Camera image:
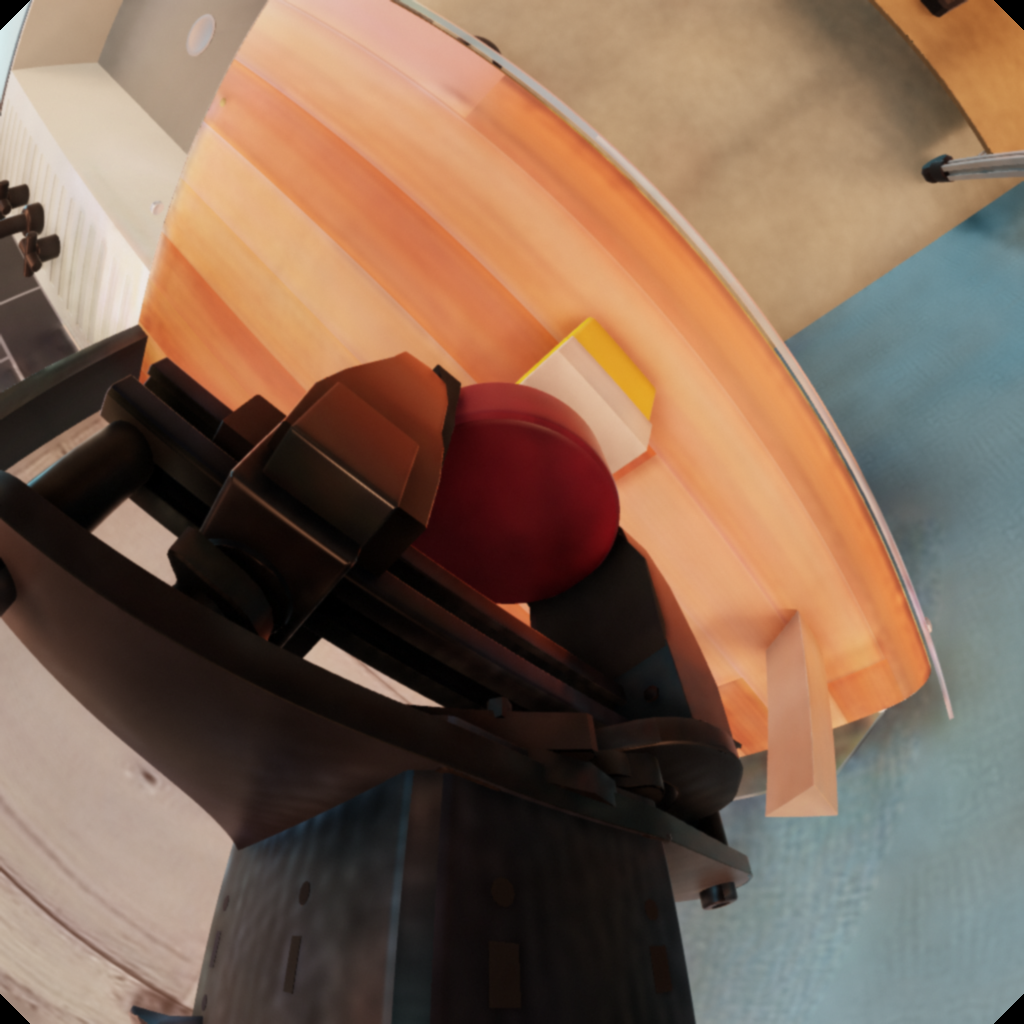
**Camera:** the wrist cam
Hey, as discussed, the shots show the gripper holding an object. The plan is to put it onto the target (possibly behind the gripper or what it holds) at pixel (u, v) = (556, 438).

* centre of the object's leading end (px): (500,477)
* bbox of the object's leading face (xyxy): [399, 379, 603, 555]
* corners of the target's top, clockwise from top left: (471,428), (557,348), (648,451), (554,514)
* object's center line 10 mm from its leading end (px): (496,506)
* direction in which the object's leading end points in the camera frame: [0.05, -0.58, 0.81]
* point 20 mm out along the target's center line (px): (529,481)

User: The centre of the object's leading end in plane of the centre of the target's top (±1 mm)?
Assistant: no
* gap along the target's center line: 19 mm
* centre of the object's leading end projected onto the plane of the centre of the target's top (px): (529,437)

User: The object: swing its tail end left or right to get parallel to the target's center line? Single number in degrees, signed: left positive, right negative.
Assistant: +16.6

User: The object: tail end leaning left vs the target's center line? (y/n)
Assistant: no

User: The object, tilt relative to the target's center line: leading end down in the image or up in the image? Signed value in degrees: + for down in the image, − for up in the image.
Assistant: -1.1

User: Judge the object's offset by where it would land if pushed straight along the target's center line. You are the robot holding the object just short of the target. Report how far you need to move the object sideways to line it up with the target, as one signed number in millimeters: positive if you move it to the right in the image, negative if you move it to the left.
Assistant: +6 mm

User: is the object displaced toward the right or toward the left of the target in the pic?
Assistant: toward the left
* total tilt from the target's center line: 16.7°
